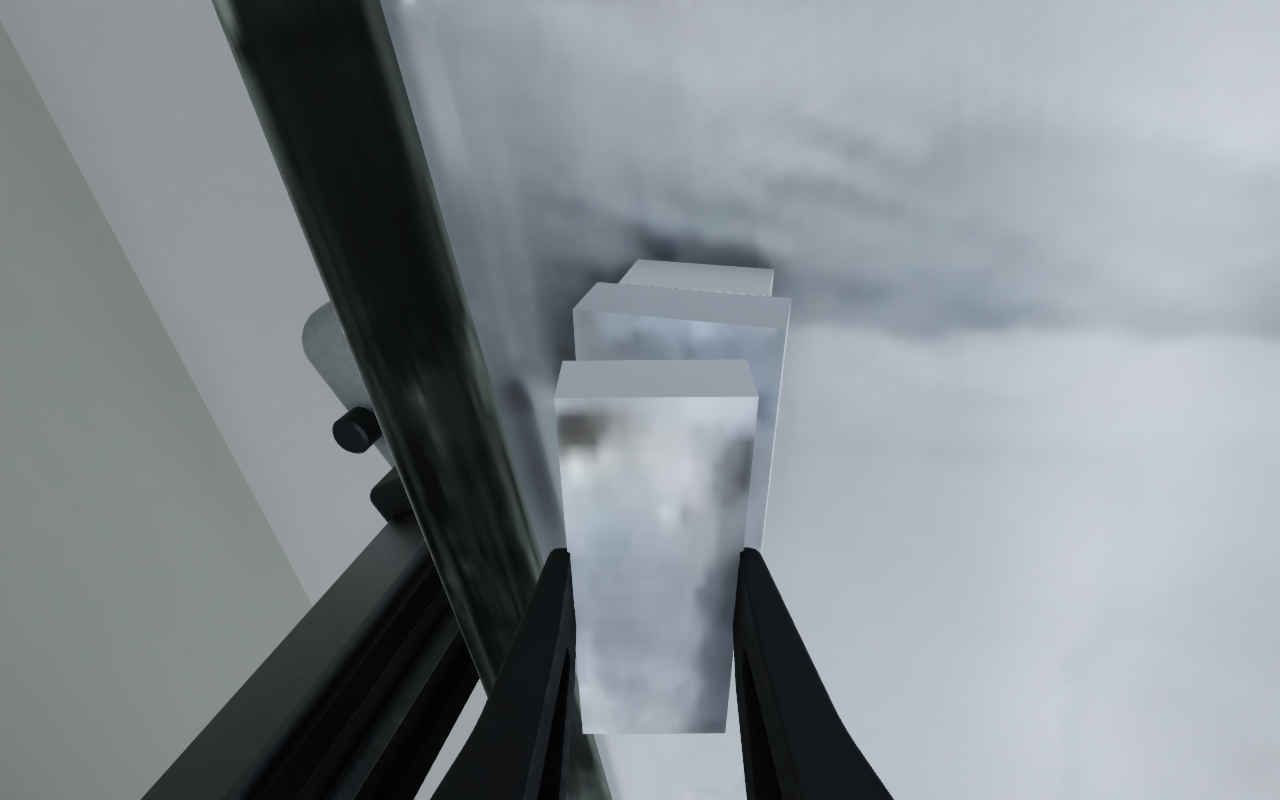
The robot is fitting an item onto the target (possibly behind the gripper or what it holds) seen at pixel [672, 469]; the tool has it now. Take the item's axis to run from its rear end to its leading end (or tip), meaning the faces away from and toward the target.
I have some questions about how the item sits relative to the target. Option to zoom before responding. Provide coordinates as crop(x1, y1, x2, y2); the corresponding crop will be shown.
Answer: crop(310, 0, 1100, 790)
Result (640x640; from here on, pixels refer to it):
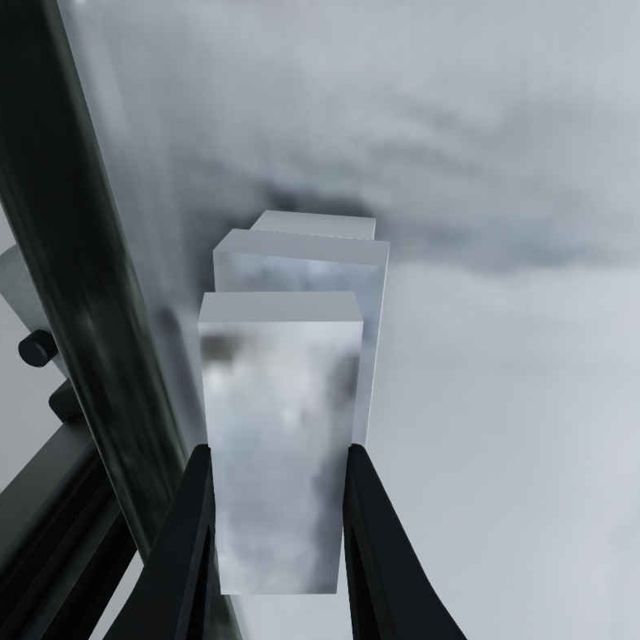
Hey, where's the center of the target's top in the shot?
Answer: (293, 380)
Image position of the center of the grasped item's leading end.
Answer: (278, 444)
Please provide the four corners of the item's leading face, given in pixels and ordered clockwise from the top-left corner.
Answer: (204, 292), (354, 291), (331, 553), (224, 553)
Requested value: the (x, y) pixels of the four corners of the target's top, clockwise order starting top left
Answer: (211, 249), (387, 265), (361, 488), (225, 462)
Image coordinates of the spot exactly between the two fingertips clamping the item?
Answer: (279, 455)
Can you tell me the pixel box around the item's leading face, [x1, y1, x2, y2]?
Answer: [204, 291, 354, 553]
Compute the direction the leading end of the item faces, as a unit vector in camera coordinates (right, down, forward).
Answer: [0.00, -0.51, 0.86]
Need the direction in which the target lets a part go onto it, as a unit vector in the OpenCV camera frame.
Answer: [0.25, -0.49, 0.83]
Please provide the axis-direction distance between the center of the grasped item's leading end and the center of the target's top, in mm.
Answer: 33 mm
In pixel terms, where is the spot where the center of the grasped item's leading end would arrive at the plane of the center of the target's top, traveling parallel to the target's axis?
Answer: (306, 364)
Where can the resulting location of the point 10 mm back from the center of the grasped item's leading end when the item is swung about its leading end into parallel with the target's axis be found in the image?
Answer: (267, 475)
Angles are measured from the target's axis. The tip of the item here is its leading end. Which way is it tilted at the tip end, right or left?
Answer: left
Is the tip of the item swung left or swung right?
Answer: It's swung left.
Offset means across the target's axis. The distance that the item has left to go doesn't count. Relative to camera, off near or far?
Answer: Near
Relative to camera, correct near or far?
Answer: Far
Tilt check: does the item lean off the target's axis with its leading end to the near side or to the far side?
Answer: far side
